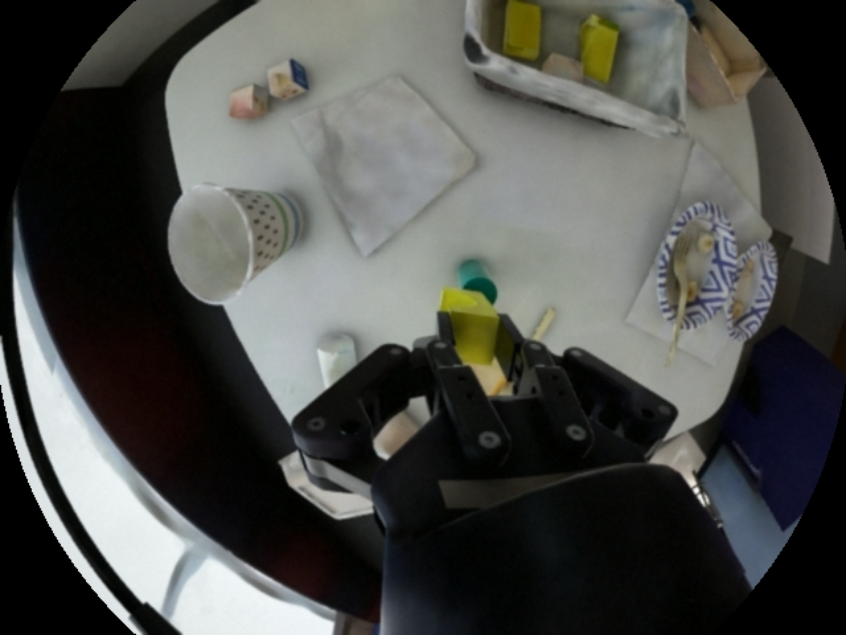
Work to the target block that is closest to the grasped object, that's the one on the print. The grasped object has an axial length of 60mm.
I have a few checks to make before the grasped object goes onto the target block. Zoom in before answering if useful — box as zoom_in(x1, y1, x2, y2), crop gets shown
zoom_in(380, 230, 520, 370)
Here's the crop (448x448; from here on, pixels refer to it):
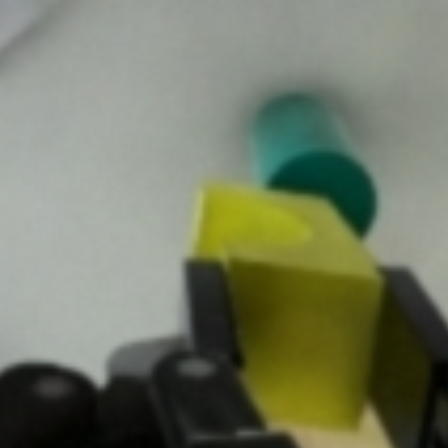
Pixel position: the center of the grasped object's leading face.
(254, 249)
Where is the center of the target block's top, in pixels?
(319, 207)
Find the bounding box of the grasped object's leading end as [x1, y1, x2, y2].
[181, 178, 327, 316]
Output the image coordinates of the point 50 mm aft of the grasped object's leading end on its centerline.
(287, 328)
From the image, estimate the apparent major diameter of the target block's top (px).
117 px
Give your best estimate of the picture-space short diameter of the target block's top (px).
109 px
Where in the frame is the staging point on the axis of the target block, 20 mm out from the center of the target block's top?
(330, 239)
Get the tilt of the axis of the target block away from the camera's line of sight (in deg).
22°
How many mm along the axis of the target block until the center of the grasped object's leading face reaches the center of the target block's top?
Hard to tell from this far: probably 6 to 30 mm. A closer look would settle it.
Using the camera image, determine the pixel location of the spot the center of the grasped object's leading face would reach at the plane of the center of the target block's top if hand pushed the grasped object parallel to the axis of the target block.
(251, 232)
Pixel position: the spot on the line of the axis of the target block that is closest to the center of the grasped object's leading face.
(325, 224)
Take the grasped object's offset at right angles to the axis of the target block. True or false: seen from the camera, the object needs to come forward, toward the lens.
True
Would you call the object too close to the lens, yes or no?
No
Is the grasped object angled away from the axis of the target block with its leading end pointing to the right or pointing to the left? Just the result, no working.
left
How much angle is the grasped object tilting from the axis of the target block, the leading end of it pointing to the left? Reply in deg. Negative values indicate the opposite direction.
5
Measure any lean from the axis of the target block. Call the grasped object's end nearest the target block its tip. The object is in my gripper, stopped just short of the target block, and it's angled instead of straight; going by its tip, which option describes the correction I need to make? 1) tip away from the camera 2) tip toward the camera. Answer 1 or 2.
2
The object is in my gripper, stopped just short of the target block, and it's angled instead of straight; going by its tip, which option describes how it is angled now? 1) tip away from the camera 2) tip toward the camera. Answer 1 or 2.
1
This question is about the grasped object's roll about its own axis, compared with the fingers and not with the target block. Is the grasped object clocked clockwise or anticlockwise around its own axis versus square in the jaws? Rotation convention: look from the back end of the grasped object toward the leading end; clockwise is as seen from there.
clockwise
